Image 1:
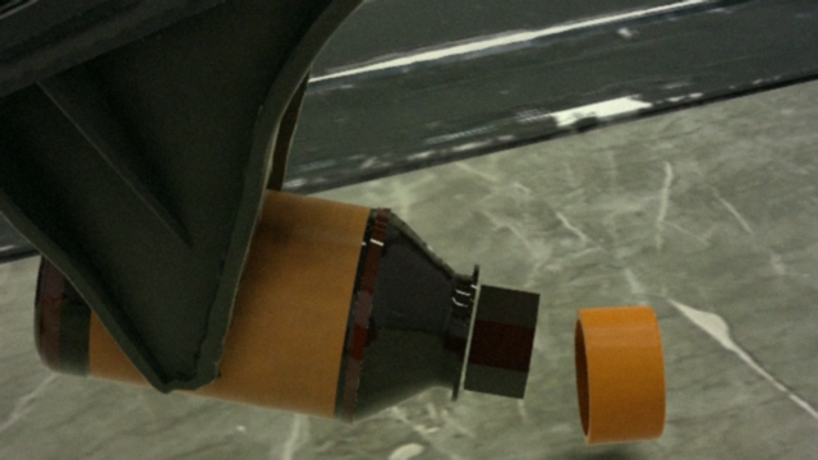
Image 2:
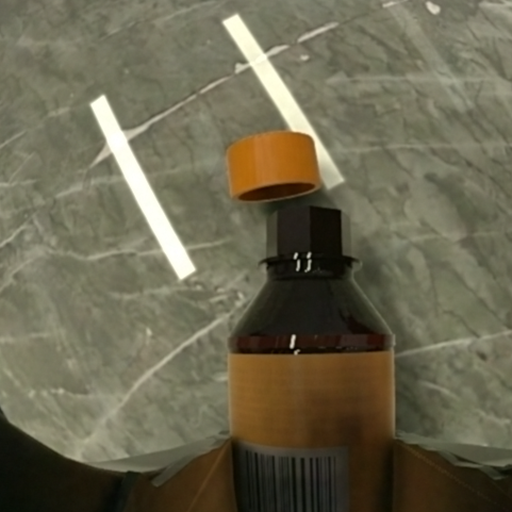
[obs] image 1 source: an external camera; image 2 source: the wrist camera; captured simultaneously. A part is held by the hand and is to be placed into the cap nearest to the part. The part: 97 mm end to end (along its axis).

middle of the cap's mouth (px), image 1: (582, 377)
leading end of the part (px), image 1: (532, 344)
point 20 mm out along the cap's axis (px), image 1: (485, 383)
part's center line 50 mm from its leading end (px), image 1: (286, 301)
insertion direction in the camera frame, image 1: [1.00, -0.06, 0.02]
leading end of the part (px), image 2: (308, 217)
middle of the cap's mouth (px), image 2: (276, 192)
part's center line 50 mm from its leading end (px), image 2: (311, 403)
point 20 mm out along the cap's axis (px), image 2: (286, 256)
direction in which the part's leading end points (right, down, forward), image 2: [-0.02, -0.99, 0.10]
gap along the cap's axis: 10.9 mm
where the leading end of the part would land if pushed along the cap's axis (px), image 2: (302, 179)
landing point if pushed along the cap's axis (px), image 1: (586, 340)

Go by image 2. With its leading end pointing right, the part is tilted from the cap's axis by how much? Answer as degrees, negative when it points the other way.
8

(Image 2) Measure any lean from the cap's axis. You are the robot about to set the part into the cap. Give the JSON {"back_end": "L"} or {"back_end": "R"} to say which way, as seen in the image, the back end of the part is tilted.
{"back_end": "L"}

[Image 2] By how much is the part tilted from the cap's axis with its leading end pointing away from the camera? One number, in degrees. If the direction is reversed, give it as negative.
11

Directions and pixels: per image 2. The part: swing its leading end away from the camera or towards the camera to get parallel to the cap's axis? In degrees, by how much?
towards, 11 degrees

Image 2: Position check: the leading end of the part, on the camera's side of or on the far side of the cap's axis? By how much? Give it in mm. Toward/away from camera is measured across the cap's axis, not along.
camera's side, 12.9 mm

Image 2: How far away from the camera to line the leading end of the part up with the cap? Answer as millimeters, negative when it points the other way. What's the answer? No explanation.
12.9

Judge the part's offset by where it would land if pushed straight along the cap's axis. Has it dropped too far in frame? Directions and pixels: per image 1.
No

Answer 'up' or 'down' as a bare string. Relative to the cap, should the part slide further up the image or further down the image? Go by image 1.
down
